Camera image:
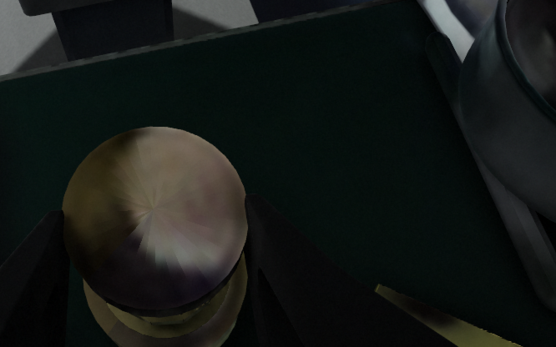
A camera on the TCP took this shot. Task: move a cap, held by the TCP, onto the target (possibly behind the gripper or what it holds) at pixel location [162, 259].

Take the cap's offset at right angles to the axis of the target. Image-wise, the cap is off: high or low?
Low
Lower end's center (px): (156, 221)
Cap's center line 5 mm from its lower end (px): (154, 214)
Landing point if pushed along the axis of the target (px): (165, 266)
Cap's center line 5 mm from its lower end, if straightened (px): (154, 214)
